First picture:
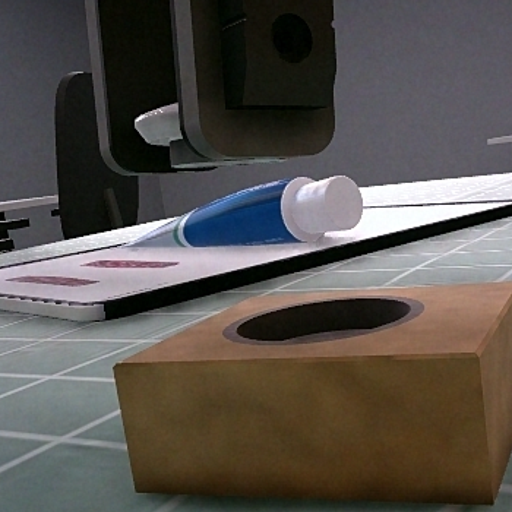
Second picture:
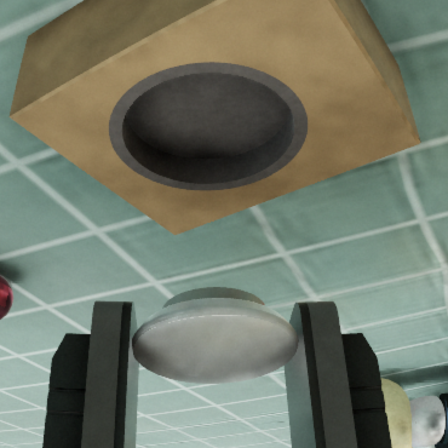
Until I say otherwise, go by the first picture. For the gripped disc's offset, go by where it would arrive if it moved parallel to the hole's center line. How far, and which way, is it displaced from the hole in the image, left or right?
12.5 mm left
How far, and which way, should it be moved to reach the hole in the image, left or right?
12.5 mm right
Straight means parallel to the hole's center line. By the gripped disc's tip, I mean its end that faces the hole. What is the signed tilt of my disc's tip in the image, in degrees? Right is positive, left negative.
-4°
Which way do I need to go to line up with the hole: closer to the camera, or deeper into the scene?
Deeper into the scene.
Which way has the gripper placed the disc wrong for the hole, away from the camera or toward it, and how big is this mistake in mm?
Toward the camera, 7.8 mm.
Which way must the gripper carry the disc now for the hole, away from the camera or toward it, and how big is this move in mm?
Away from the camera, 7.8 mm.
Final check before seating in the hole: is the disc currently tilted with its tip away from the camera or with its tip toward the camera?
It is tilted with its tip 3° toward the camera.
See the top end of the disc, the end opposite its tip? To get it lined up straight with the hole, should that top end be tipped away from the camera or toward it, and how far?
Toward the camera, 3 degrees.
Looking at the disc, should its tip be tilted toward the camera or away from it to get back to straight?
away
